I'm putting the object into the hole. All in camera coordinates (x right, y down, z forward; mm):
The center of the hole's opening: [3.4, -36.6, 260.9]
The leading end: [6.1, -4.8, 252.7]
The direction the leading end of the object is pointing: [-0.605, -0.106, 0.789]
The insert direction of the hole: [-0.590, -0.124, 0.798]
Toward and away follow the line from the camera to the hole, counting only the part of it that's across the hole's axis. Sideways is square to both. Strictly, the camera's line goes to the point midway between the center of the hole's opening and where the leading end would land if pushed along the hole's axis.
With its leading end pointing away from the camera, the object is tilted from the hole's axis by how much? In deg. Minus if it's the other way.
-1

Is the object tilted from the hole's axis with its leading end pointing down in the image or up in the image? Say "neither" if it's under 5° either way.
neither

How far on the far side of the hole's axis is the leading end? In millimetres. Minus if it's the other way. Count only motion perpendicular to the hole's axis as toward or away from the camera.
-1.7

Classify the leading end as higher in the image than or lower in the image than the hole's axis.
lower
